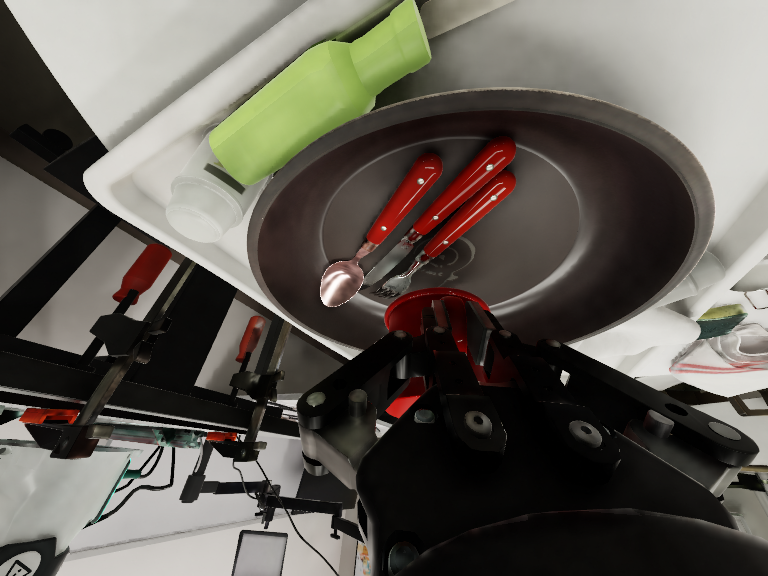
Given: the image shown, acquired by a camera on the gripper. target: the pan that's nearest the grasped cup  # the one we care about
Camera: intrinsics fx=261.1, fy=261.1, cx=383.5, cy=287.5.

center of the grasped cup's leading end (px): [435, 317]
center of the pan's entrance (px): [441, 304]
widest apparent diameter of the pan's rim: 432 px
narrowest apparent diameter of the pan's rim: 248 px
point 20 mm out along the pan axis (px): [442, 326]
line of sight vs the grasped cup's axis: 58.1 deg
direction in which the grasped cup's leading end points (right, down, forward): [0.08, -0.78, 0.61]
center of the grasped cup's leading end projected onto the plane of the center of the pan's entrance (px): [435, 312]
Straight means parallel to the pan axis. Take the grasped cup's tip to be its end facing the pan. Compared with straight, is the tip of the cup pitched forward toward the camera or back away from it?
The tip is pitched back away from the camera.
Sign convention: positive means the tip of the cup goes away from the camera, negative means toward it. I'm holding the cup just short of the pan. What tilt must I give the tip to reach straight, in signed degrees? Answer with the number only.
-4.8
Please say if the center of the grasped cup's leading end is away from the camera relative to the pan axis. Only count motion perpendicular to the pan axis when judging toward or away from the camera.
yes
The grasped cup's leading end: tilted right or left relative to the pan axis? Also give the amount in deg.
left, 0.8 deg
